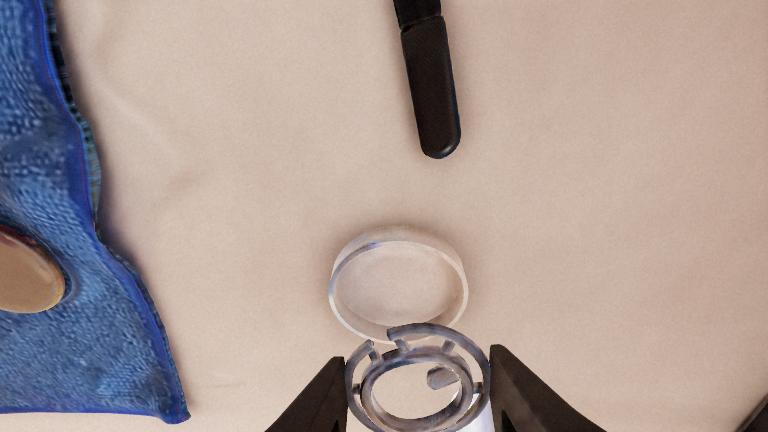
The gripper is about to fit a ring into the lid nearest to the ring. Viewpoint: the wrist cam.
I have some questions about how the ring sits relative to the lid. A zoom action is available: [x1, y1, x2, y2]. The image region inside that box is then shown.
[330, 122, 640, 432]
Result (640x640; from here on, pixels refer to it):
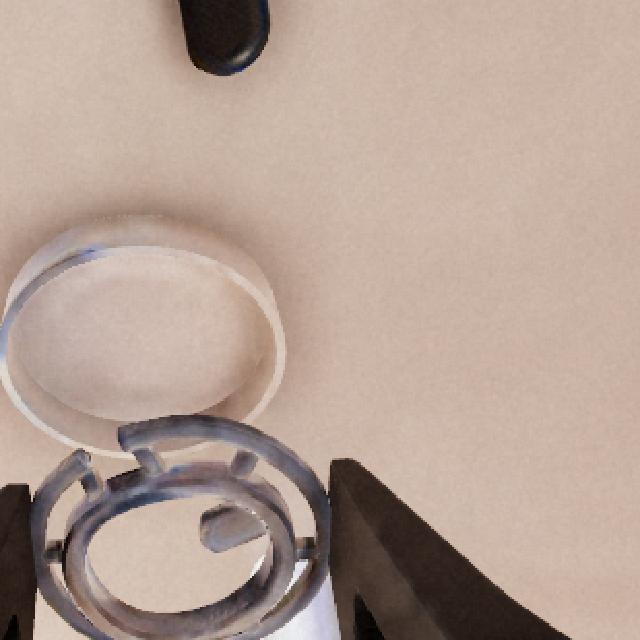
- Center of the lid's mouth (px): [140, 362]
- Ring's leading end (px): [173, 536]
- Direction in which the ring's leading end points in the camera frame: [0.03, -0.42, 0.91]
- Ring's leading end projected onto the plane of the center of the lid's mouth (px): [164, 337]
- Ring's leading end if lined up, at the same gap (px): [143, 562]
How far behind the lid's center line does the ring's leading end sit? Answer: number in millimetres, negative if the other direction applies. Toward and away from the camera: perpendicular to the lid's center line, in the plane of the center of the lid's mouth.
-5.4
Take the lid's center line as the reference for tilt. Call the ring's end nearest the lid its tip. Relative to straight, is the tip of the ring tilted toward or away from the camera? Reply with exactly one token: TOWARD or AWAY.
AWAY
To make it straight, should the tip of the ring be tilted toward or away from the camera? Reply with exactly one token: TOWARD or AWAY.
TOWARD
